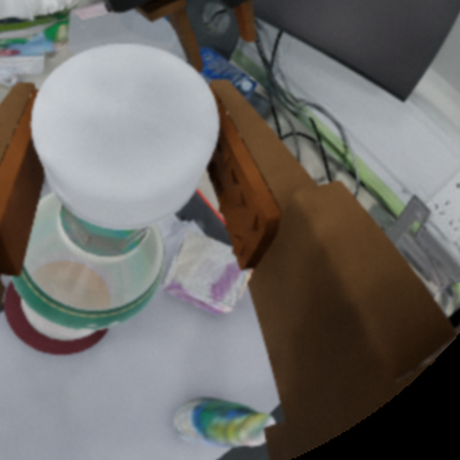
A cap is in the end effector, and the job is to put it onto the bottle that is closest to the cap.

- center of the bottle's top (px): (111, 202)
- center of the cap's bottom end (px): (124, 153)
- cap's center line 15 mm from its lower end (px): (125, 111)
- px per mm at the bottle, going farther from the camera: 3.1
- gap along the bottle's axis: 30 mm
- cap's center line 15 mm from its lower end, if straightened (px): (144, 98)
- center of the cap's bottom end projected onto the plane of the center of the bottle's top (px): (99, 216)

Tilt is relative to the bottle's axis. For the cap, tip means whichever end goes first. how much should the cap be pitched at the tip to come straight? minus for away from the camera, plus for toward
+14°

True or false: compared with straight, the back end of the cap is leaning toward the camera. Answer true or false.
true

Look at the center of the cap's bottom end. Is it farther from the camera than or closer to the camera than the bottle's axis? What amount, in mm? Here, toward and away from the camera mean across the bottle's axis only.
closer, 6 mm

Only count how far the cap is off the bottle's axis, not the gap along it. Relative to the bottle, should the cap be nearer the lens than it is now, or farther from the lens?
Farther
